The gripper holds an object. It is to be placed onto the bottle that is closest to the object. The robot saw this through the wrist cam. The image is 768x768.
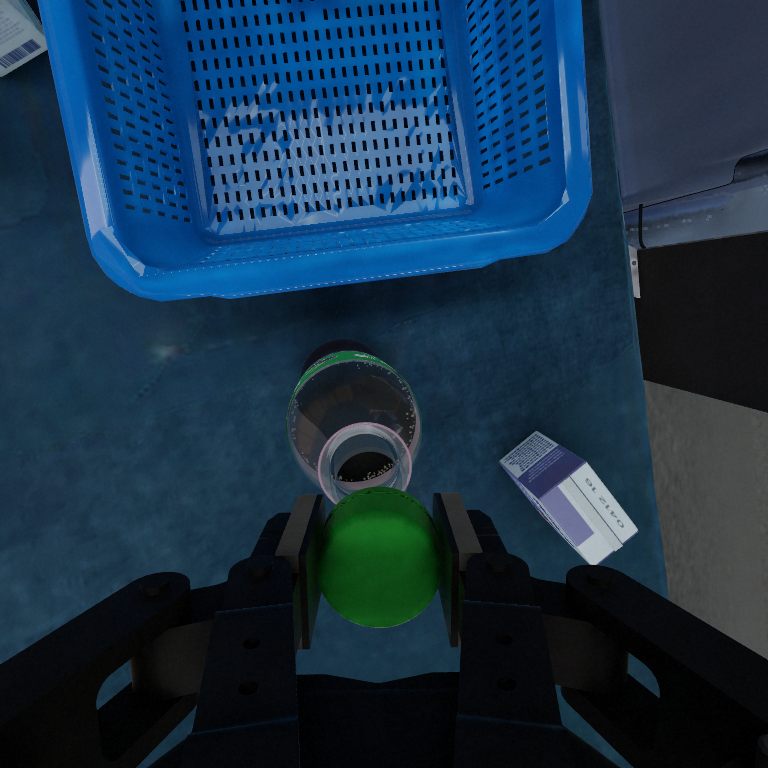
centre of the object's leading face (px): (379, 541)
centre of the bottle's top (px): (369, 484)
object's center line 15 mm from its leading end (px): (379, 569)
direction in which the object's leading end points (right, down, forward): [-0.01, -0.16, 0.99]
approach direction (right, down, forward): [-0.11, -0.16, 0.98]
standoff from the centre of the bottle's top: 34 mm
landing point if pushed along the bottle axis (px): (368, 496)
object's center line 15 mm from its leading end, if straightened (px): (385, 569)
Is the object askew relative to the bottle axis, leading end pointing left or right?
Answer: right
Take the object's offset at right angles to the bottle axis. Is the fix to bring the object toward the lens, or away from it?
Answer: Toward the lens, 4 mm.
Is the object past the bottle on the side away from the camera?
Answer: Yes
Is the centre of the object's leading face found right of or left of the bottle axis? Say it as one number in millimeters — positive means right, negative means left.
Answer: -1
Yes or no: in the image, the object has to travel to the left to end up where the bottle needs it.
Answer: No
